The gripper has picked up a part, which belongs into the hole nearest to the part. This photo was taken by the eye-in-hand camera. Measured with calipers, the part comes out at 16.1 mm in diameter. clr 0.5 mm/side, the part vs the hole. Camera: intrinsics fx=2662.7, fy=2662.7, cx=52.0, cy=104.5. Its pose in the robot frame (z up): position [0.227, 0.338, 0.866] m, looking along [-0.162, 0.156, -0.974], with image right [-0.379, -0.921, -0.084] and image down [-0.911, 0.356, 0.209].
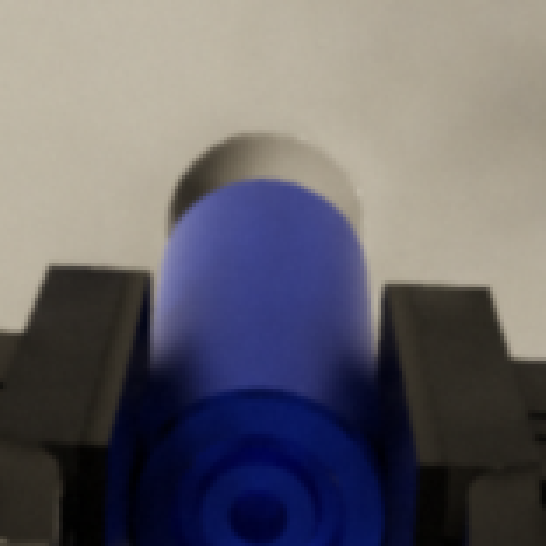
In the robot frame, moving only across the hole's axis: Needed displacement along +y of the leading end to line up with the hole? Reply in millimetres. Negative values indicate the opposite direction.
1.0

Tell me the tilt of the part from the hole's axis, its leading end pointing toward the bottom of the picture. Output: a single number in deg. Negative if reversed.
-1

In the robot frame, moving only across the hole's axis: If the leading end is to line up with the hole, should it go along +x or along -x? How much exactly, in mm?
-x, 2.8 mm

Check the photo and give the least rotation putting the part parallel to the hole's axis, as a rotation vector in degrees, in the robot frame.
[1, 1, 0]

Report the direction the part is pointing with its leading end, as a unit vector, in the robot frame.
[0.02, -0.01, -1.00]

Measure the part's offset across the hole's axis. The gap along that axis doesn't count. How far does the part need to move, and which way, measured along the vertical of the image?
3.0 mm toward the bottom

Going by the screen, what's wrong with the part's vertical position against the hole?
It's high

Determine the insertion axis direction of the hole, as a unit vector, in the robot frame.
[0.00, 0.00, -1.00]

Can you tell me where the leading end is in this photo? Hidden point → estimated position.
[264, 276]

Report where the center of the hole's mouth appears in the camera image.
[266, 228]

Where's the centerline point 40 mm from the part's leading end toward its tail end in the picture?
[259, 461]

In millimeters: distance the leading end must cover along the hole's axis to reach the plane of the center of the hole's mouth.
Hard to tell when looking along the axis: about 17 to 42 mm. A side view would help.

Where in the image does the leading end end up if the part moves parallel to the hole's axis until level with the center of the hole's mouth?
[266, 195]
